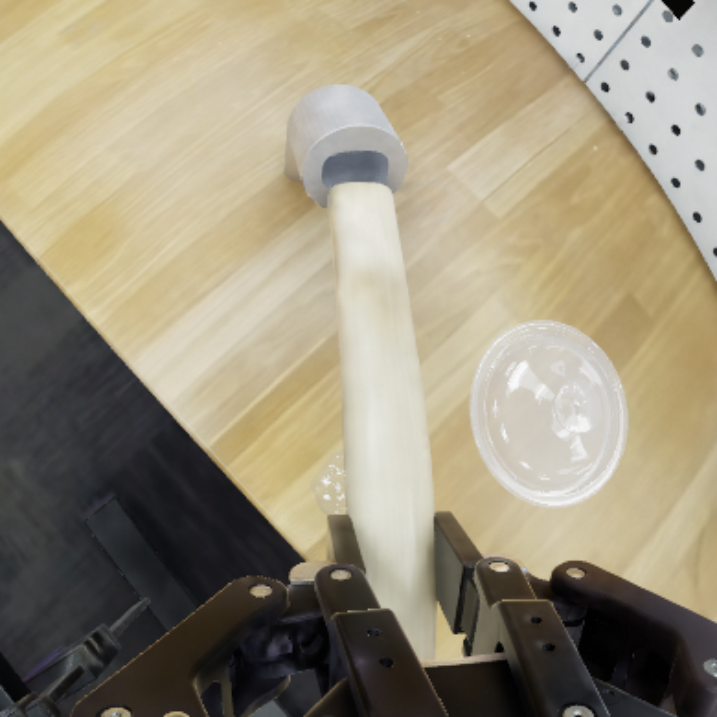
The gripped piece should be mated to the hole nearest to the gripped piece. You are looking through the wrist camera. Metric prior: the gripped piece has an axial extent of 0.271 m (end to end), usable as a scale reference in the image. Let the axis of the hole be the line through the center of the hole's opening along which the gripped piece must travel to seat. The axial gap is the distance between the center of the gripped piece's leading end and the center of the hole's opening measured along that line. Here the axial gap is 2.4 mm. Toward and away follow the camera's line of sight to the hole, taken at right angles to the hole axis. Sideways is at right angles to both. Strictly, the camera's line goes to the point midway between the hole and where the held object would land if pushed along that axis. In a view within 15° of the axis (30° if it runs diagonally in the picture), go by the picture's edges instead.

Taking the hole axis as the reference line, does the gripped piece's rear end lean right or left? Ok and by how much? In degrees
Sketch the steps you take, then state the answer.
Leading end at (359, 196)
50 mm back along its center line: (371, 289)
If it were straight, that would be at (390, 277)
The difference has a component of 22.9 px left
At about 2.68 px/mm, that's 22.9 / 2.68 = 8.5 mm
Its rear end leans asin(8.5 / 50) = 10° that way, so its leading end points right
=> 10 deg left
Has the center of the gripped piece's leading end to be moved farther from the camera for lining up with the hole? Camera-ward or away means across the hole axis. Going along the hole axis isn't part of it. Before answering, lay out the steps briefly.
Leading end at (359, 196), hole at (355, 171)
Gap along the axis ≈ 2.4 mm
Pushed straight in, it lands at (358, 193)
Its miss has a component of 21.8 px farther from the camera
Scale that way ≈ 1.86 px/mm
Offset = 21.8 / 1.86 = 11.7 mm
=> No
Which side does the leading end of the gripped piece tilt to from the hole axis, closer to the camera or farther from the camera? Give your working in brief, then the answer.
If it were straight, the gripped piece would be seen about 39° from end-on
It's seen about 44° from end-on
Its rear end leans 44 - 39 = 5° farther from the camera, so its leading end points closer to the camera
=> Closer
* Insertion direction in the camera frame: [-0.12, -0.88, 0.46]
